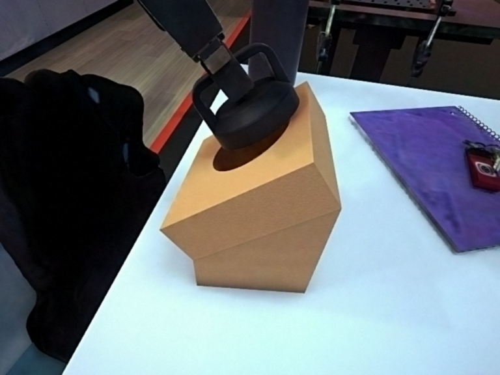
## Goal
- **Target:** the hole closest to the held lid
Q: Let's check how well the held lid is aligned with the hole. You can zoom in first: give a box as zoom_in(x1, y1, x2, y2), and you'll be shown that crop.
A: zoom_in(190, 0, 390, 200)
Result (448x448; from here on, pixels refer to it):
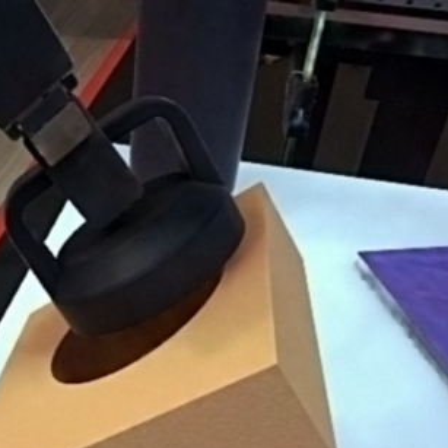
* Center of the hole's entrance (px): (133, 312)
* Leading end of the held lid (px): (153, 272)
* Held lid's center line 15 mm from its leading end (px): (133, 238)
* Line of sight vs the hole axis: 69°
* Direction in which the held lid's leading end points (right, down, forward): [0.51, 0.70, 0.49]
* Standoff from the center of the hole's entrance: 4 mm
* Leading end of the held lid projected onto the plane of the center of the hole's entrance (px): (160, 281)
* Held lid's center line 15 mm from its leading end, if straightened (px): (132, 239)
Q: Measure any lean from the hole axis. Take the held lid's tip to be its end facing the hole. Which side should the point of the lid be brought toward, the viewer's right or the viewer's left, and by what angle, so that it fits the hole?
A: The viewer's right, 2°
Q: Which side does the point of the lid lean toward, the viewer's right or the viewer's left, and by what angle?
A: The viewer's left, 2°
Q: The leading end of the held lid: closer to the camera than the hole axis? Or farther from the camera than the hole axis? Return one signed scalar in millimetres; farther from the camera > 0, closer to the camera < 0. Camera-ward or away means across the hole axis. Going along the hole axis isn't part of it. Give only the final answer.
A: 10
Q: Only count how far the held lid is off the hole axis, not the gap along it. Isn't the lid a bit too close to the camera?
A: No
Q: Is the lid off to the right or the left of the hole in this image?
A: The right
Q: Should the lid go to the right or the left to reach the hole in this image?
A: The left
